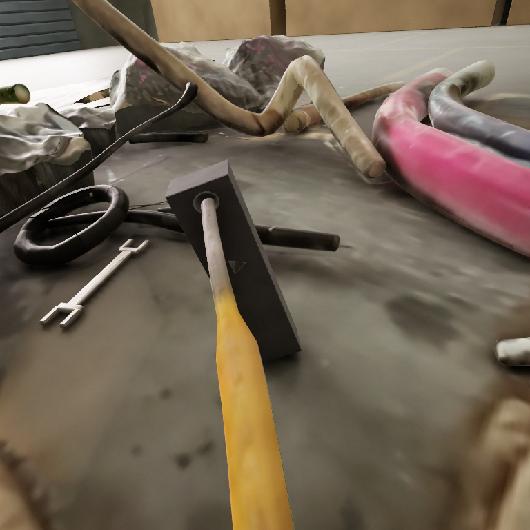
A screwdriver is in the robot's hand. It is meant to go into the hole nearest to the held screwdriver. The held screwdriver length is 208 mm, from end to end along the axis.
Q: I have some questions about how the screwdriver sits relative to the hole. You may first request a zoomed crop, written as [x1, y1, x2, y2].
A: [170, 150, 270, 250]
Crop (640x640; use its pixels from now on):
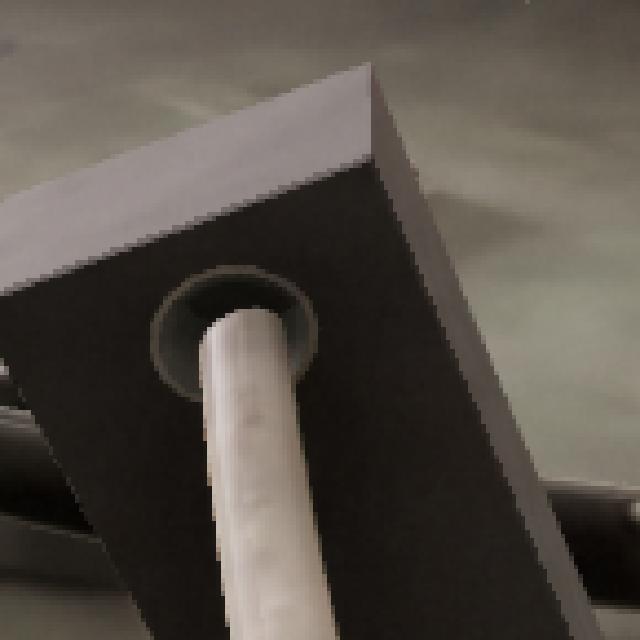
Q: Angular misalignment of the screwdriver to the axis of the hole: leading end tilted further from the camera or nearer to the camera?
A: nearer
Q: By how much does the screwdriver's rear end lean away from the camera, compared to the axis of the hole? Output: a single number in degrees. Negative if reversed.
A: 8
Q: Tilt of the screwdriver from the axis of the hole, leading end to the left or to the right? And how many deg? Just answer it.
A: left, 8°
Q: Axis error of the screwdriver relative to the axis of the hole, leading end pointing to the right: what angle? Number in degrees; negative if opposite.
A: -8
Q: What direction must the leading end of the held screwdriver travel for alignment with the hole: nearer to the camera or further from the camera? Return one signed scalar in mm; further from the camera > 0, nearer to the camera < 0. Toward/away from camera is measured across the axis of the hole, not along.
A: 2.0
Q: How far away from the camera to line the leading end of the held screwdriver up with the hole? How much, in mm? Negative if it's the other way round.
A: 2.0
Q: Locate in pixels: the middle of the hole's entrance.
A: (234, 338)
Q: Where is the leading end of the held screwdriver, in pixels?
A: (241, 335)
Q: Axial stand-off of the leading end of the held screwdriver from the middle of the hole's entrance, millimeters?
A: 3.8 mm
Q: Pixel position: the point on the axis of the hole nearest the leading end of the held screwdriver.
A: (231, 366)
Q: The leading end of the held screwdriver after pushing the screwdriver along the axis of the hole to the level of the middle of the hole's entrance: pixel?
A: (244, 307)
